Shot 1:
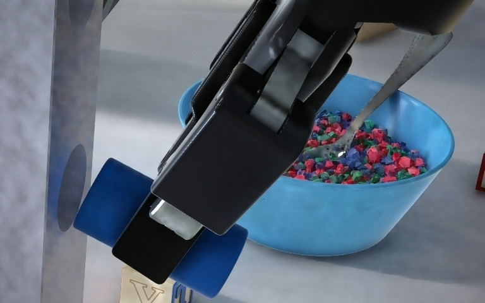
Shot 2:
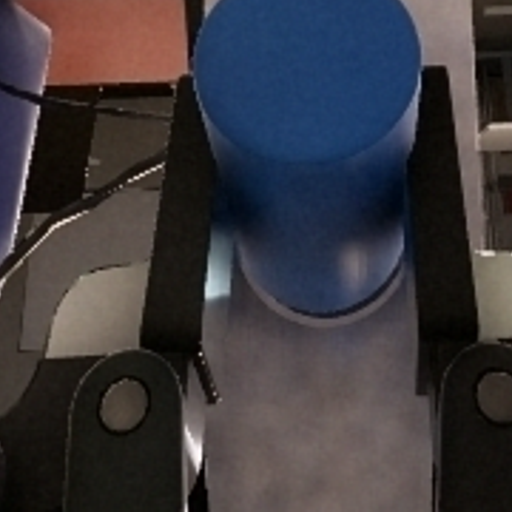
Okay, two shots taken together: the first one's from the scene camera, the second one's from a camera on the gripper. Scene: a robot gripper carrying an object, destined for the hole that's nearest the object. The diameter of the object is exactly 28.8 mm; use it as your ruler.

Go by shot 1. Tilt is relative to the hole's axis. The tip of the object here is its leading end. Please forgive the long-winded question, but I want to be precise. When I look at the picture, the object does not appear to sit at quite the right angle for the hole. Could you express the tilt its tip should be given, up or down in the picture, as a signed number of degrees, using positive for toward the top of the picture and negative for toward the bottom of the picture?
-17°
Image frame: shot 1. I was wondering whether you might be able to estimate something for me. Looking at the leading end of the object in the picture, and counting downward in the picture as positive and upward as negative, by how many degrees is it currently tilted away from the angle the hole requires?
-17°
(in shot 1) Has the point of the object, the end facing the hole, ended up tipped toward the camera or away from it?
Toward the camera
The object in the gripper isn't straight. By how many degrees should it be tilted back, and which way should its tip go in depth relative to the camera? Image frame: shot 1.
11°, tip away from the camera
